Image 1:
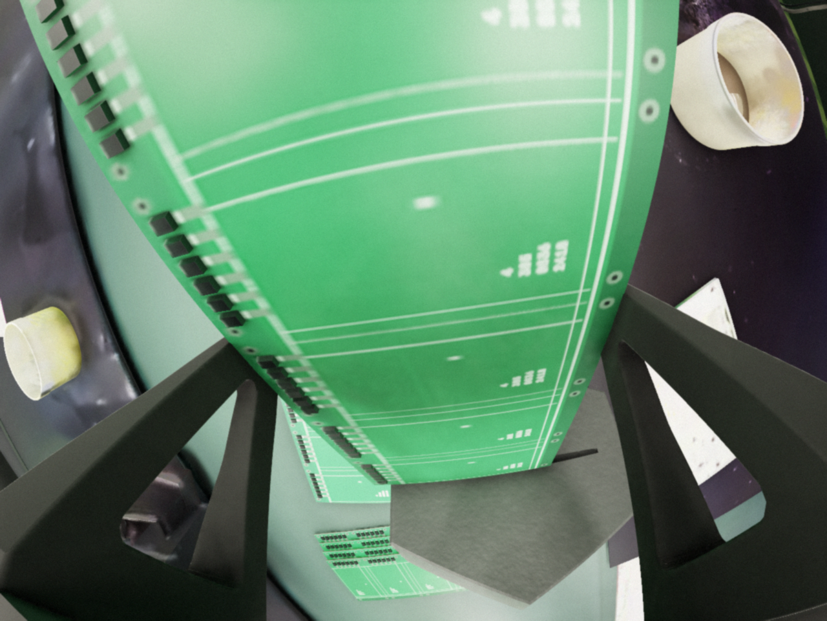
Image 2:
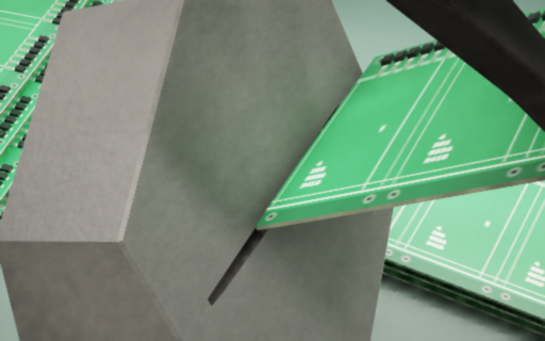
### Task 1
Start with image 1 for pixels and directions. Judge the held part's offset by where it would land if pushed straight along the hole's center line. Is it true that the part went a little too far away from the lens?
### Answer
No
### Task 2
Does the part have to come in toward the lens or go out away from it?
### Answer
out
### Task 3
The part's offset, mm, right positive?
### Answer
-22.5 mm
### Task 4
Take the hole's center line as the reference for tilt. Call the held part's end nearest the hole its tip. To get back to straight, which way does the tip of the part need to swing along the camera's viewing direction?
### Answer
Toward the camera
